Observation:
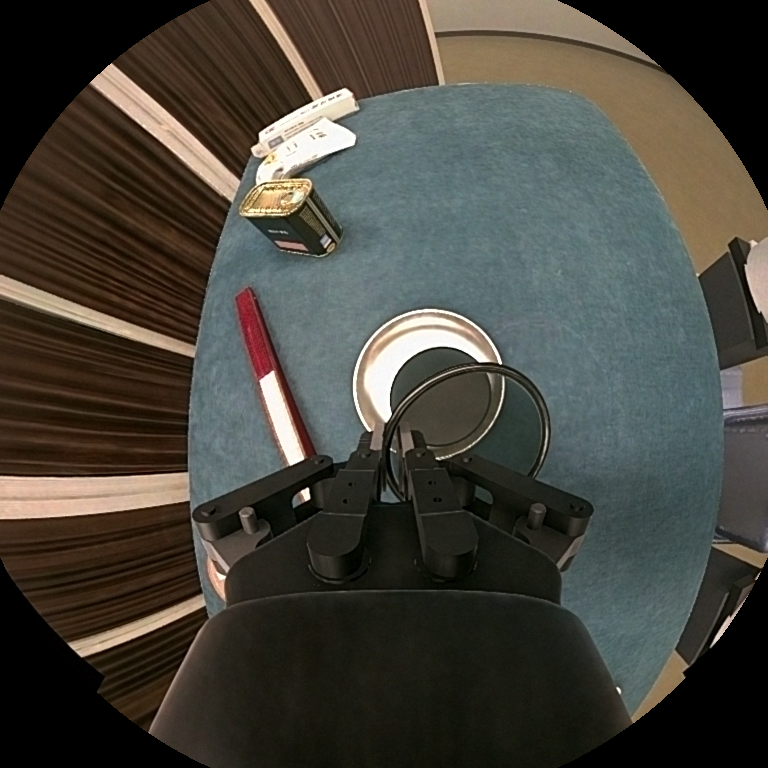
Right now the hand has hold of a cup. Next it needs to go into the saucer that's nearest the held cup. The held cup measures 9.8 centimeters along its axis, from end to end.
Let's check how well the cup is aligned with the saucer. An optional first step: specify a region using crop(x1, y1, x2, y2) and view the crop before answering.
crop(150, 240, 500, 590)
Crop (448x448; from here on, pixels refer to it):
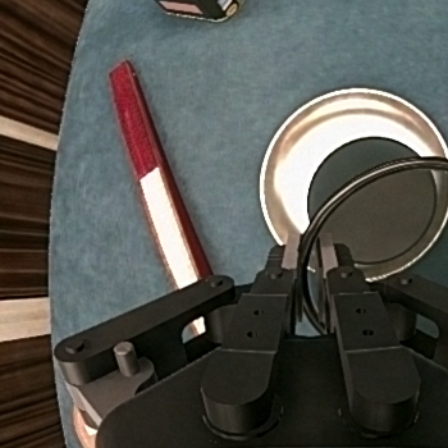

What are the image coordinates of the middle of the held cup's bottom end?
(372, 202)

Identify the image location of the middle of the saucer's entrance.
(354, 181)

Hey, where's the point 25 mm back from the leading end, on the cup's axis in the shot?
(380, 214)

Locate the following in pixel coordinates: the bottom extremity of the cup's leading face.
(368, 262)

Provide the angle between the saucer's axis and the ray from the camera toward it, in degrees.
11

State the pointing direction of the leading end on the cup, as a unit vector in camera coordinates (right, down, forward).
[0.00, -0.25, 0.97]

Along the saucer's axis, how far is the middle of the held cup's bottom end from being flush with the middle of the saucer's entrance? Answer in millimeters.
Hard to tell when looking along the axis: probably 15 to 42 mm. A side view would help.

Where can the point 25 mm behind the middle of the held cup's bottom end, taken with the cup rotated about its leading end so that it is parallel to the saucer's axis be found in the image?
(369, 197)

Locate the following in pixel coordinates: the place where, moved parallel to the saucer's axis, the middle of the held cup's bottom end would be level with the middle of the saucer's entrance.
(374, 205)

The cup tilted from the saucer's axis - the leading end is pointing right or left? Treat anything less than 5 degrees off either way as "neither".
left

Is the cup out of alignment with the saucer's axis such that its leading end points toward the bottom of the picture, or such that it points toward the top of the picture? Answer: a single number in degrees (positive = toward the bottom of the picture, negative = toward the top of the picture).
-23

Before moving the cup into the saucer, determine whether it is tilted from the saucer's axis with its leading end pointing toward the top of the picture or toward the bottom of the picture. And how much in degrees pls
23 degrees up

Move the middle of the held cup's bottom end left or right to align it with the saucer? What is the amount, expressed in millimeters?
14 mm left

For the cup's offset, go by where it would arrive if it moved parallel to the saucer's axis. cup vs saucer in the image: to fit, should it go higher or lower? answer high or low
high

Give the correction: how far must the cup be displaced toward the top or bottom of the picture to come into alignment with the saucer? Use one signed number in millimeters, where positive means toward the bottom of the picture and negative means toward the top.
-17 mm
